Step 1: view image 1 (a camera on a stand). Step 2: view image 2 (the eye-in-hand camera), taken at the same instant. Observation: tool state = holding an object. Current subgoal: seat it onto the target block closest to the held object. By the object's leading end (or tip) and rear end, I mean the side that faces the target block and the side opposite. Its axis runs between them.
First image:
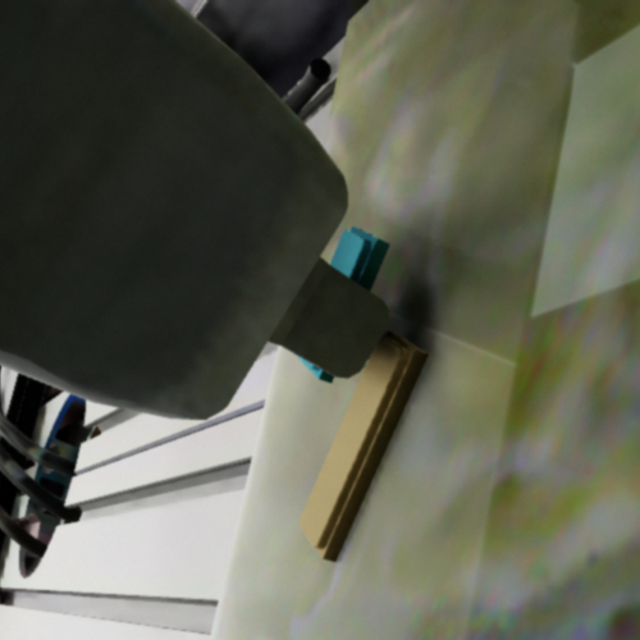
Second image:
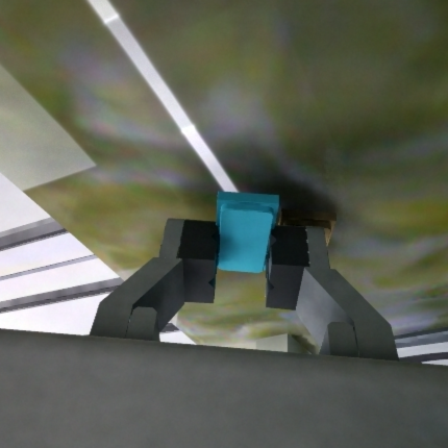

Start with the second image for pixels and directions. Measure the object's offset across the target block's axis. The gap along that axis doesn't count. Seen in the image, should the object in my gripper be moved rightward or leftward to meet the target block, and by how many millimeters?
Rightward, 15.9 mm
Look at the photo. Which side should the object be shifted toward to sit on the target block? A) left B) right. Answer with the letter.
B
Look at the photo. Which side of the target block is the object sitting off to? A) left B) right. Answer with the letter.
A
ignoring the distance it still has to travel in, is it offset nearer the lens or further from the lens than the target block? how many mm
nearer the lens, 26.1 mm
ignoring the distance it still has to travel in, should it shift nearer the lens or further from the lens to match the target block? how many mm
further from the lens, 26.1 mm
